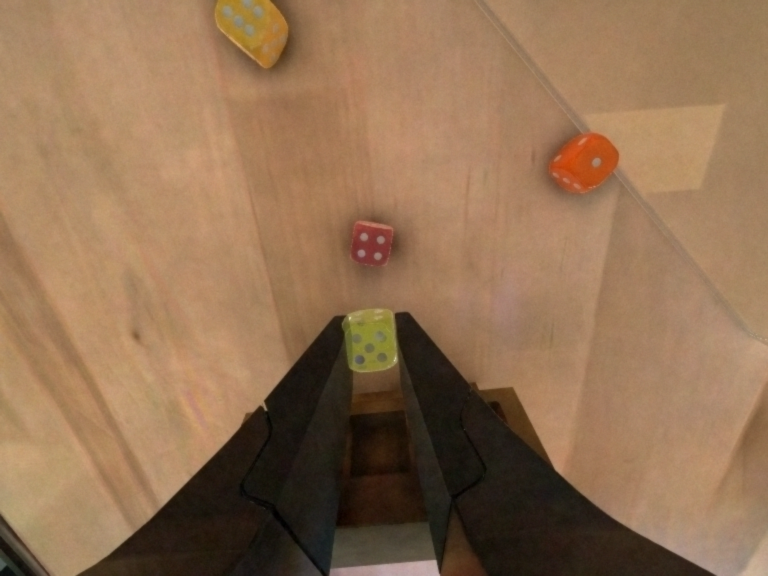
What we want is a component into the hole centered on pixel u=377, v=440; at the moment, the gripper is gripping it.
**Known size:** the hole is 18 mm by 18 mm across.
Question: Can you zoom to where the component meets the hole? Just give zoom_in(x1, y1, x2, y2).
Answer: zoom_in(260, 270, 500, 510)
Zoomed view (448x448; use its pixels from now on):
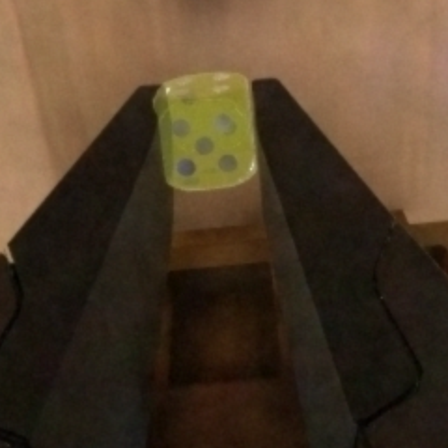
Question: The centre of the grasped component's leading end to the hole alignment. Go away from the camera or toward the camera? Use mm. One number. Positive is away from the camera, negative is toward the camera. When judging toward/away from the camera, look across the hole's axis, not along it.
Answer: -12
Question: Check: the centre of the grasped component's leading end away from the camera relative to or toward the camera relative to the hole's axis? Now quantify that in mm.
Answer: away, 12 mm
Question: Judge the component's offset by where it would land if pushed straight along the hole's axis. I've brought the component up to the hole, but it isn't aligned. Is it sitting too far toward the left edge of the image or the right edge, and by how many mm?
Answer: The right edge, 3 mm
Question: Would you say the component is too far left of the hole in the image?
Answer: No
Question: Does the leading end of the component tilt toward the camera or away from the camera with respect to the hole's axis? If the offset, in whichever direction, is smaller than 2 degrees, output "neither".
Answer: toward
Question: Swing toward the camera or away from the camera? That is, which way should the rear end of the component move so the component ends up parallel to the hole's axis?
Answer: toward
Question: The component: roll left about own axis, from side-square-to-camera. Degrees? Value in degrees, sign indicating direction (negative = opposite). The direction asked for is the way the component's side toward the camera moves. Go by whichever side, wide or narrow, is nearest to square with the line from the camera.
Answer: +5
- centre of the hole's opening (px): (218, 319)
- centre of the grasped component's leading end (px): (212, 169)
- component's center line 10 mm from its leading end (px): (204, 108)
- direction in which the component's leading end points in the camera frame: [0.11, 0.98, 0.19]
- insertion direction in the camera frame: [0.10, 0.84, 0.54]
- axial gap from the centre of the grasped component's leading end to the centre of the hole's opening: 19 mm
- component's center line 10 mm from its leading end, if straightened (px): (203, 121)
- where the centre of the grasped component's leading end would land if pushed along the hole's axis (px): (225, 246)
